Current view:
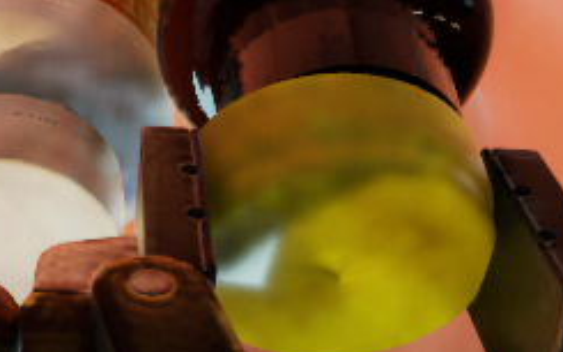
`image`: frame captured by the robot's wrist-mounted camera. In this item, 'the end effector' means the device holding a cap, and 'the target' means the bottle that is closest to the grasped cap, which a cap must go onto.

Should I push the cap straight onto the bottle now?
No. Swing the cap's back end 4° toward the camera, pivoting on its leading end. Shift the cap 2.8 mm right. Then slide it straight on.
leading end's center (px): [325, 185]
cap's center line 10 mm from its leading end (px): [334, 243]
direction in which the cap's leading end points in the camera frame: [0.03, -0.69, 0.72]
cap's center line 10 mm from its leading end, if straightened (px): [333, 239]
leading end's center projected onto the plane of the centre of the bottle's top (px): [323, 169]
